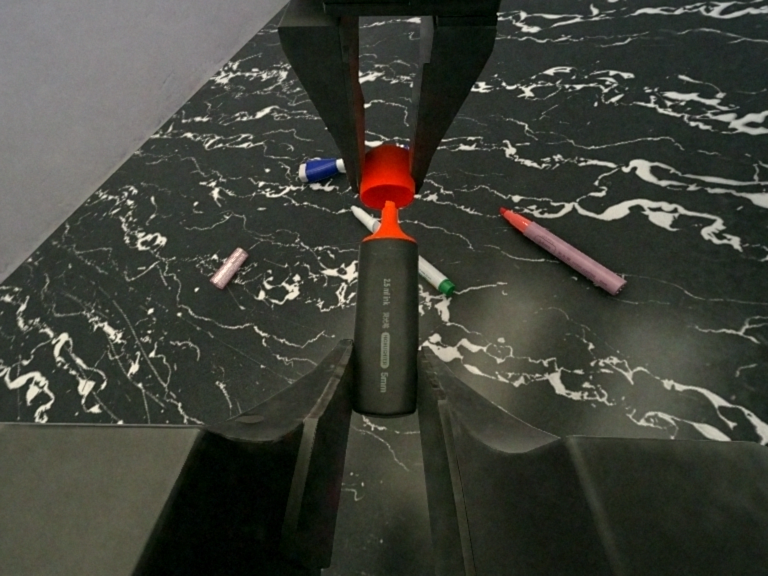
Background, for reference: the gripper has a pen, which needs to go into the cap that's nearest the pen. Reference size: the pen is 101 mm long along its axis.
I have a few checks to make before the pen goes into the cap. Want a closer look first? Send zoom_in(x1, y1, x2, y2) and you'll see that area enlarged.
zoom_in(350, 150, 460, 260)
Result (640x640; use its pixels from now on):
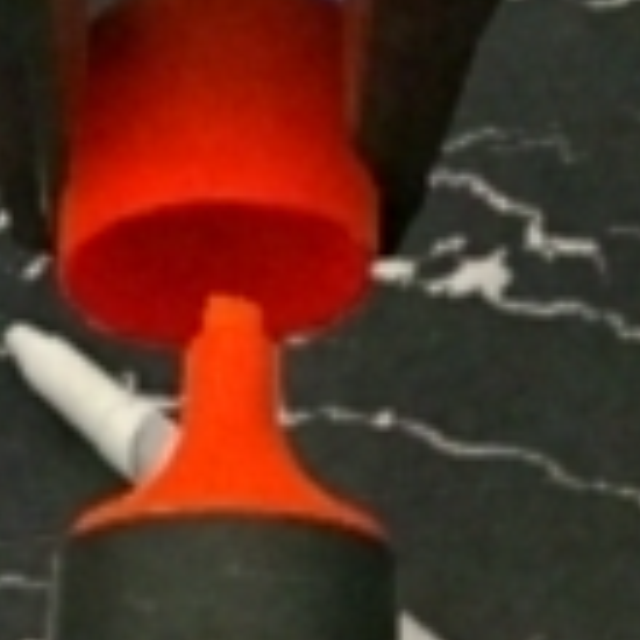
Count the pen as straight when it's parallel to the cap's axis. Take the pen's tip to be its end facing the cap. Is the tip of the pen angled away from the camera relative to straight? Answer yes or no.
no
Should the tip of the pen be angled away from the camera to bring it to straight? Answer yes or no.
yes
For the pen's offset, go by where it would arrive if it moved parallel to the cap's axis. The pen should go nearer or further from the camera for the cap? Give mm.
Nearer, 1.1 mm.
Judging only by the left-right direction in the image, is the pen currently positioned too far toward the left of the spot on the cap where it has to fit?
No
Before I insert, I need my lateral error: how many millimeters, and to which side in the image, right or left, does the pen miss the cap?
1.4 mm, right
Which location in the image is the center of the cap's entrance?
(218, 276)
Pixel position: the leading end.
(234, 295)
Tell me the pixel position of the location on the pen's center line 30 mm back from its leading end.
(224, 596)
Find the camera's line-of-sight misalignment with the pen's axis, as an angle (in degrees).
50°
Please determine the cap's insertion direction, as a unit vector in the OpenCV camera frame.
[0.01, -0.83, 0.55]
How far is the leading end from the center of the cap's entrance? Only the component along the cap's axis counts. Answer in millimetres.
1.0 mm
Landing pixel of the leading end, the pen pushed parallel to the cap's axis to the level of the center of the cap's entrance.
(234, 286)
